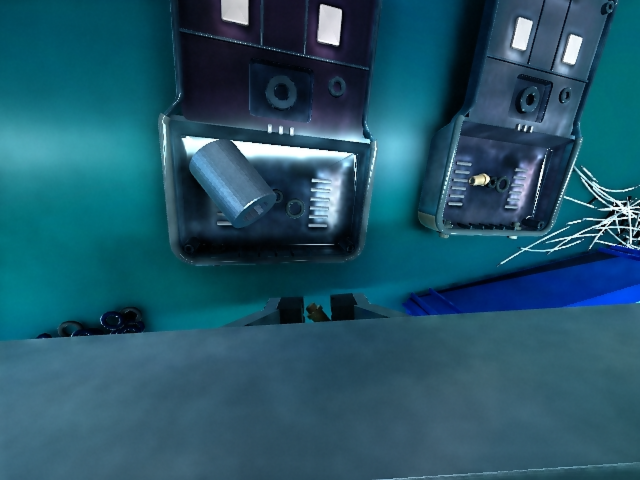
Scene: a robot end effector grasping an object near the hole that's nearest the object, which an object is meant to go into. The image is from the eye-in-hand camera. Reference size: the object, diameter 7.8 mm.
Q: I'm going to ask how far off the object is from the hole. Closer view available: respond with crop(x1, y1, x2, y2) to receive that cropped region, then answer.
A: crop(220, 170, 420, 370)
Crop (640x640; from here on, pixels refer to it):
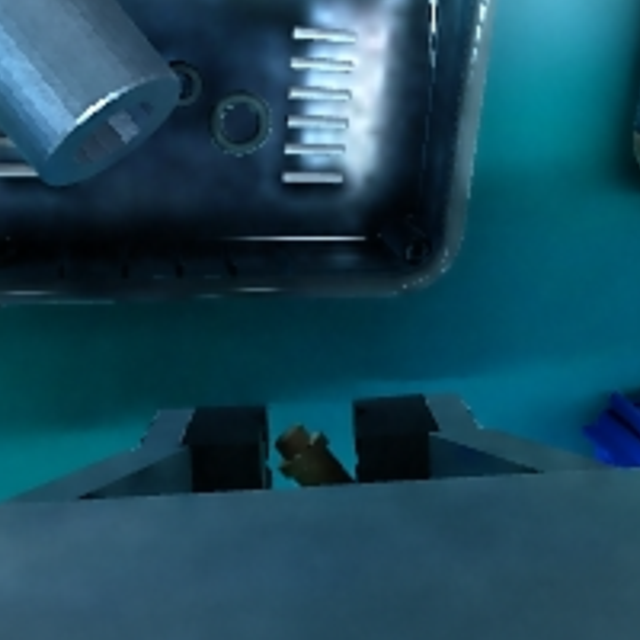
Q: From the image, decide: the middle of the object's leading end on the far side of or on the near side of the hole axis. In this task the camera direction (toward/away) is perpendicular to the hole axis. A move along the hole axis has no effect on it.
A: Far side
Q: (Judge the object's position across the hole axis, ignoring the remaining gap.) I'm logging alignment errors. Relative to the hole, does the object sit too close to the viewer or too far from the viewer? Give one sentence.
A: It sits too far from the viewer.
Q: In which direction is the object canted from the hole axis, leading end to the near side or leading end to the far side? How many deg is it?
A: 2° to the near side
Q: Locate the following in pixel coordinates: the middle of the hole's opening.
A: [115, 133]
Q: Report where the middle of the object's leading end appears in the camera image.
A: [285, 432]
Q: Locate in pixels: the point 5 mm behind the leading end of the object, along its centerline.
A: [308, 460]
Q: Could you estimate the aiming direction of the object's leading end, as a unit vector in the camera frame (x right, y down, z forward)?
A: [-0.64, -0.77, 0.03]
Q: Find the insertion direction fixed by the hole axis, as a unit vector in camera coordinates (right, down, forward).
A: [-0.63, -0.77, 0.07]
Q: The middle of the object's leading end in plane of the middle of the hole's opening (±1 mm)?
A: No
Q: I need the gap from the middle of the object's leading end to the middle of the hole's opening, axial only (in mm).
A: 44.8
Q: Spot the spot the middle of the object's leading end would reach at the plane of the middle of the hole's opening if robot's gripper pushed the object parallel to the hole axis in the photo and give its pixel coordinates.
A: [87, 182]
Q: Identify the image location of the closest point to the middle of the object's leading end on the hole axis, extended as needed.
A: [331, 404]
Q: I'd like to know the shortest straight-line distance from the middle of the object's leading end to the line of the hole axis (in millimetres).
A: 12.4
